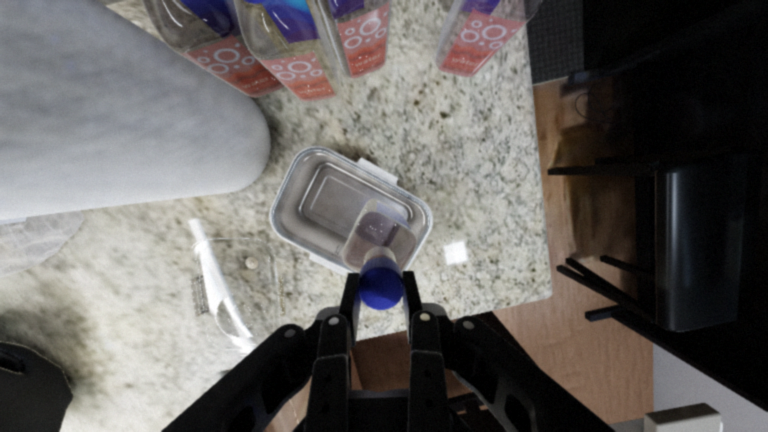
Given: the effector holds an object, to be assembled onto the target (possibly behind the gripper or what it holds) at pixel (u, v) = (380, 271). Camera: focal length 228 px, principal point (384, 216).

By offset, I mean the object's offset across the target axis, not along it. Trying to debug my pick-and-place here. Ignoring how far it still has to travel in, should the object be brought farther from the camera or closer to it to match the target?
Closer
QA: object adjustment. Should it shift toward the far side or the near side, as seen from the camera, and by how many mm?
Near side, 2.1 mm
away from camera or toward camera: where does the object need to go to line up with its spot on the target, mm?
toward camera, 2.1 mm
